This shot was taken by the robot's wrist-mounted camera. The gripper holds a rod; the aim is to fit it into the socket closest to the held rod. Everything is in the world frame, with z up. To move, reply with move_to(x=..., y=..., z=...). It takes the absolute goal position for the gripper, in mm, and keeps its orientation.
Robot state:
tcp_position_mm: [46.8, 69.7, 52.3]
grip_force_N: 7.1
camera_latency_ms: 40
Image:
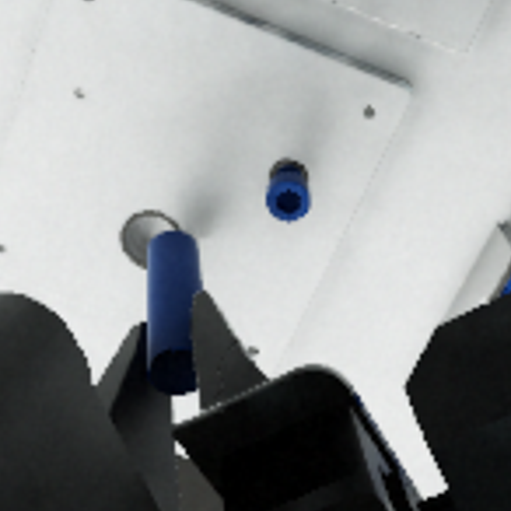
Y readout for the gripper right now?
69.7 mm
